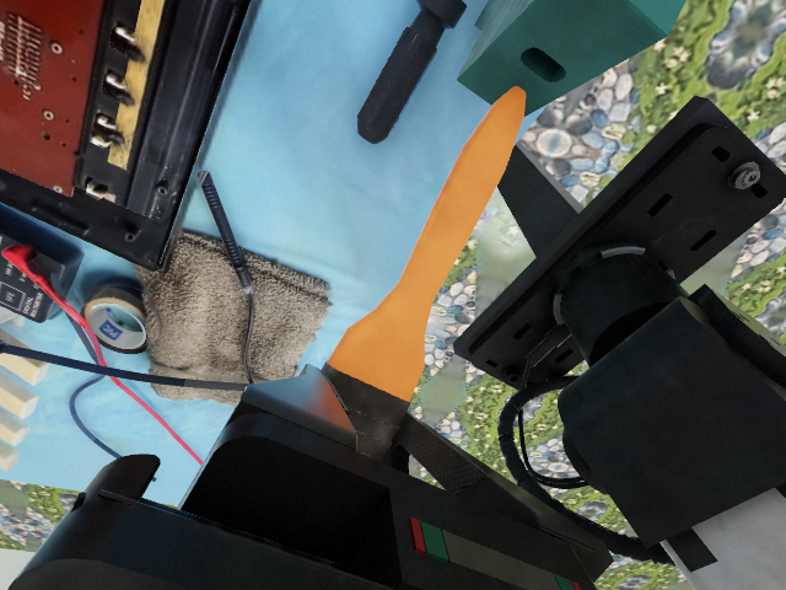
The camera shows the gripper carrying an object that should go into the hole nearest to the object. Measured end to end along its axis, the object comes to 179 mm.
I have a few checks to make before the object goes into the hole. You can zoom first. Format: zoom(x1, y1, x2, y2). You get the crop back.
zoom(380, 50, 660, 330)
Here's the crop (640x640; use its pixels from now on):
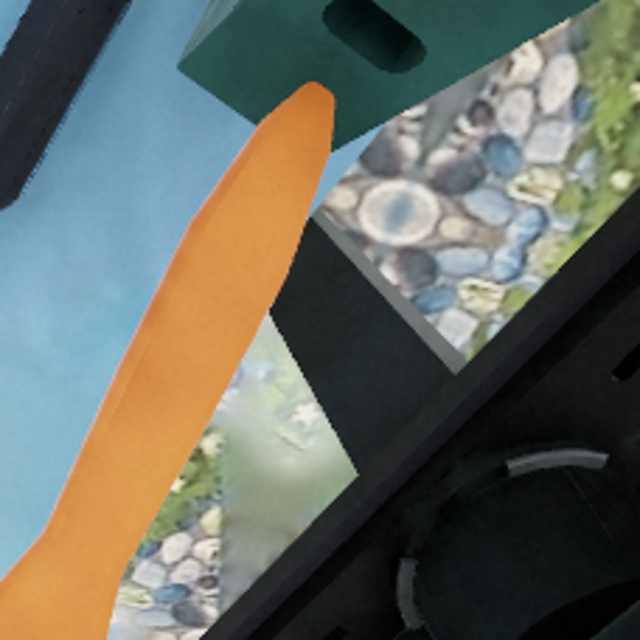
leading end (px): (317,95)
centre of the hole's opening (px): (373,35)
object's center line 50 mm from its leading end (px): (171,379)
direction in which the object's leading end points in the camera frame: [0.46, -0.89, 0.04]
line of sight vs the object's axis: 57°
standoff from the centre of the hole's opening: 7.5 mm
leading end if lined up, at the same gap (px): (350,79)
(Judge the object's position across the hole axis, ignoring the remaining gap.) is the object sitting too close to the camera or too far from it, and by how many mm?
too far from the camera, 7.0 mm
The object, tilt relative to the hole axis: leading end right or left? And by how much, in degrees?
0°
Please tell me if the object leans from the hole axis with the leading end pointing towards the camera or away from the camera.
away
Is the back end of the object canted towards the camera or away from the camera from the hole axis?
towards
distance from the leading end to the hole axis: 7.8 mm
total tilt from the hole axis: 2°
